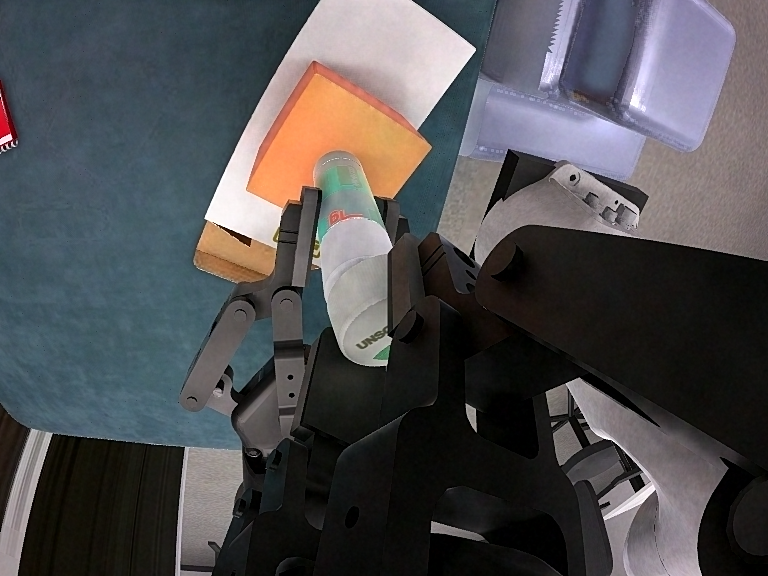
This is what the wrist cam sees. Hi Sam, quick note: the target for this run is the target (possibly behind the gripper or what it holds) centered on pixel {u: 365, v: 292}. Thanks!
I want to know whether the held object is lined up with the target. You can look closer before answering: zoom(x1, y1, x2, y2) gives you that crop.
zoom(240, 200, 440, 400)
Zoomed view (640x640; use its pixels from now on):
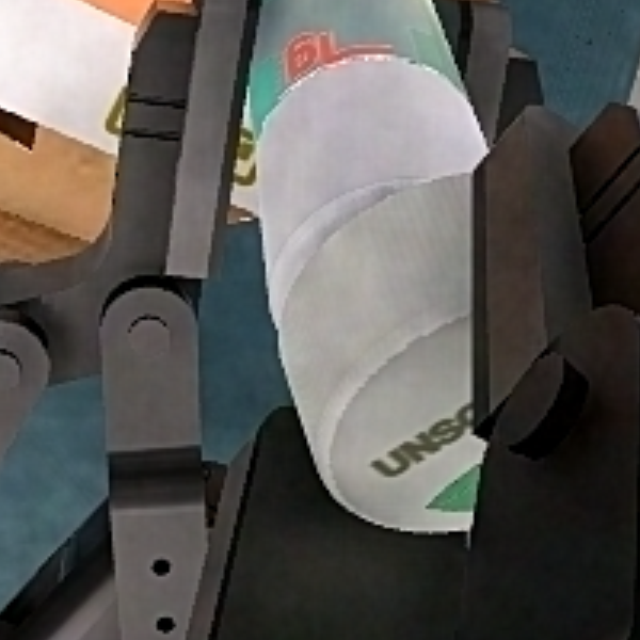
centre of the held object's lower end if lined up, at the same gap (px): (408, 326)
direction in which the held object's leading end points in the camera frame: [-0.31, -0.68, 0.67]
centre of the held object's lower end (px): (451, 308)
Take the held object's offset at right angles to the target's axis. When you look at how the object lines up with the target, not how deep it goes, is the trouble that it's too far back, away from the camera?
No
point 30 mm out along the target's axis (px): (459, 548)
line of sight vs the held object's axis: 49°
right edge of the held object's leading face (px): (614, 252)
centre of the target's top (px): (401, 297)
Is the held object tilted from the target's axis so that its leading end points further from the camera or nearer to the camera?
nearer
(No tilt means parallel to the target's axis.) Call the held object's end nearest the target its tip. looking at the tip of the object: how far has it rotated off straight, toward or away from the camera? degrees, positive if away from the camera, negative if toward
-7°
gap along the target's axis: 4 mm
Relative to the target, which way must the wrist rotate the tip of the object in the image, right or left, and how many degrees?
Right, 7 degrees
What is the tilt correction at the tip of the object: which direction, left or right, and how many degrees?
Right, 7°
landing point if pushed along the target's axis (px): (443, 278)
